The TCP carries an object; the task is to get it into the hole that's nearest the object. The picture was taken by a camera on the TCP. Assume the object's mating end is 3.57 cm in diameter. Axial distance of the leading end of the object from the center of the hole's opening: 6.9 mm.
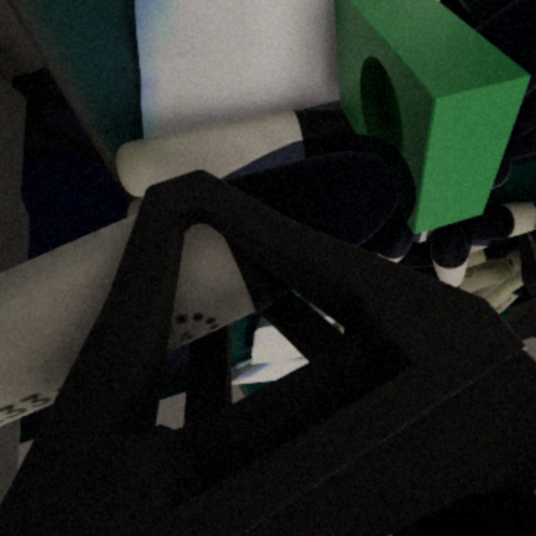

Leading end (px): [393, 176]
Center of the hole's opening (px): [379, 115]
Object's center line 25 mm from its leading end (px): [325, 206]
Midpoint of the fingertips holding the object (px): [200, 224]
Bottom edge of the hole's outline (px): [391, 169]
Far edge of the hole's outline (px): [364, 122]
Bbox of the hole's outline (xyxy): [360, 55, 402, 169]
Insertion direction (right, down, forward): [0.95, -0.27, 0.16]
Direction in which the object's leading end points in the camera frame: [0.86, -0.39, 0.32]
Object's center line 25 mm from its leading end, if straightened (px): [318, 196]
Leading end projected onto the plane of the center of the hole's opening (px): [413, 171]

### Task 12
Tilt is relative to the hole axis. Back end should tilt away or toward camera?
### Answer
away

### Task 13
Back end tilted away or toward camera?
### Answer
toward

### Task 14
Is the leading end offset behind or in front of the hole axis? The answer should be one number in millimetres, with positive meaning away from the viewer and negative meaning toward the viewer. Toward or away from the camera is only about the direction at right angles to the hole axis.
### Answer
-21

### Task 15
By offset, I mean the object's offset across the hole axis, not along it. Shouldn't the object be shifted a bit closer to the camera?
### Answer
No

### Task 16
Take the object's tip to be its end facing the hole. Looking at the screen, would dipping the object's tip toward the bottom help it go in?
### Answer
Yes

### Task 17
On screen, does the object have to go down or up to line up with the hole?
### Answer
Up

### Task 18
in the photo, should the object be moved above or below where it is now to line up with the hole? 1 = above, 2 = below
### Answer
1
